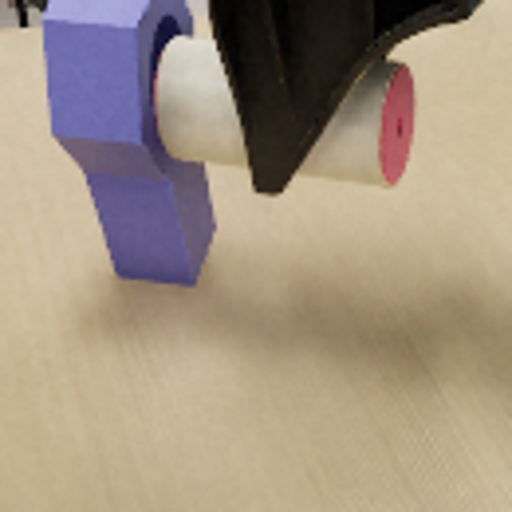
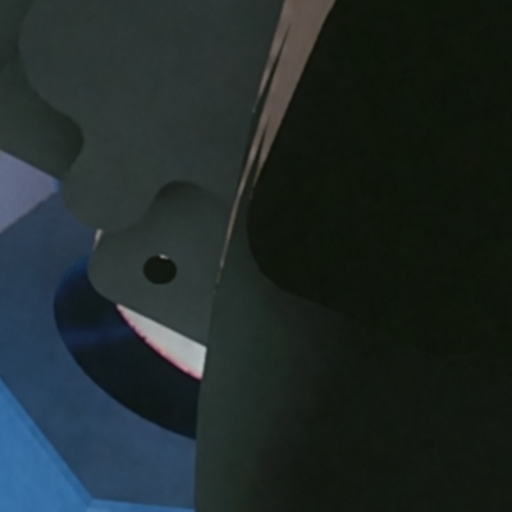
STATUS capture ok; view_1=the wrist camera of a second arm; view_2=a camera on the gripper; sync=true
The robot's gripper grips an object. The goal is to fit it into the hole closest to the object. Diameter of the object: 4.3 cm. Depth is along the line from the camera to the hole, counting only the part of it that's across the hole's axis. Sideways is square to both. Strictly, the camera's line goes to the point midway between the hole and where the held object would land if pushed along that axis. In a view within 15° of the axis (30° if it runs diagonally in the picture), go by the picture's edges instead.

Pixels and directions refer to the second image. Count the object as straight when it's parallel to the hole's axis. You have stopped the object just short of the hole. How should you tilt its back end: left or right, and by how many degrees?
Left, 6°
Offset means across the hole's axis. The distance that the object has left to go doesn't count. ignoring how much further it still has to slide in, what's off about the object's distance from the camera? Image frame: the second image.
it's too far
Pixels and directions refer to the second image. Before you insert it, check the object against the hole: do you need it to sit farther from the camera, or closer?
Closer
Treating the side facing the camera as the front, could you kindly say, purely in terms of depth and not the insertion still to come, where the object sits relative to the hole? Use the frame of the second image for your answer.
Behind it
